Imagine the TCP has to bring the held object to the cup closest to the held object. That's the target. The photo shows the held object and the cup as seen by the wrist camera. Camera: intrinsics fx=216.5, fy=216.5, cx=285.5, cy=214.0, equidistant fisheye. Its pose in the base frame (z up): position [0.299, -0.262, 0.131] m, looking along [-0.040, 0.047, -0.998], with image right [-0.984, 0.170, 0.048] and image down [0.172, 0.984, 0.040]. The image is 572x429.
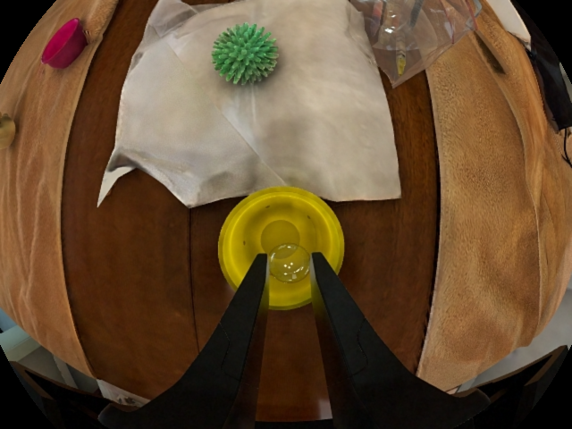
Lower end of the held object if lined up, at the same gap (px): (282, 253)
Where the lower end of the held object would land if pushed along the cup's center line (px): (288, 258)
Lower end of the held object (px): (289, 260)

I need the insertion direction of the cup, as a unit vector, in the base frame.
[0.00, 0.00, -1.00]

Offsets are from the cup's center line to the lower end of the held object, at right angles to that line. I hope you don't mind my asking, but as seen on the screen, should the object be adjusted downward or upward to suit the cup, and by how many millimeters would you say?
Upward, 3.2 mm

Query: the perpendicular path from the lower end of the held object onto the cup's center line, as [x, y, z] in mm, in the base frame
[2.4, -3.7, 0.0]

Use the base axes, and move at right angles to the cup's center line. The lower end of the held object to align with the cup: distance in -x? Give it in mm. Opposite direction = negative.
-2.4

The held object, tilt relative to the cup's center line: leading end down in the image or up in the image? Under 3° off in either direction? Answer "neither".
Up

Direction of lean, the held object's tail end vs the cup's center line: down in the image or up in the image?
Down
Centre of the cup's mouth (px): (281, 252)
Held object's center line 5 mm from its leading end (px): (290, 265)
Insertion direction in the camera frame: [-0.05, -0.04, 1.00]

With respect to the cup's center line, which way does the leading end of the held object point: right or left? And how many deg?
Left, 1°

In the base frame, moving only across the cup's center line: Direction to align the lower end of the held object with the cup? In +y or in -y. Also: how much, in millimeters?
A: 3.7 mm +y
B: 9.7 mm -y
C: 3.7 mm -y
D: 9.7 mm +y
C
